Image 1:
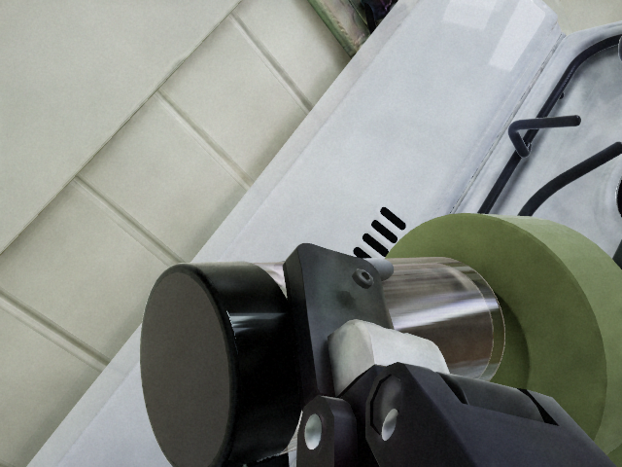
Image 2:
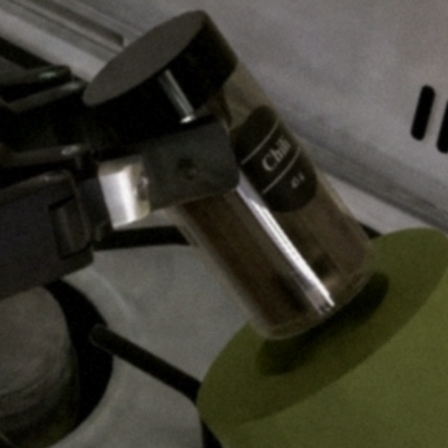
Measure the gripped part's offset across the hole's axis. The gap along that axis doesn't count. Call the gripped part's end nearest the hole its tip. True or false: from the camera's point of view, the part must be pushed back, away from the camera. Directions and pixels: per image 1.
True
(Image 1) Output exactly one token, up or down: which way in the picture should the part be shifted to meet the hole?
down
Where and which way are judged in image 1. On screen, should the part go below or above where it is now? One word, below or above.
below
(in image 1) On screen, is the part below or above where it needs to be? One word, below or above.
above
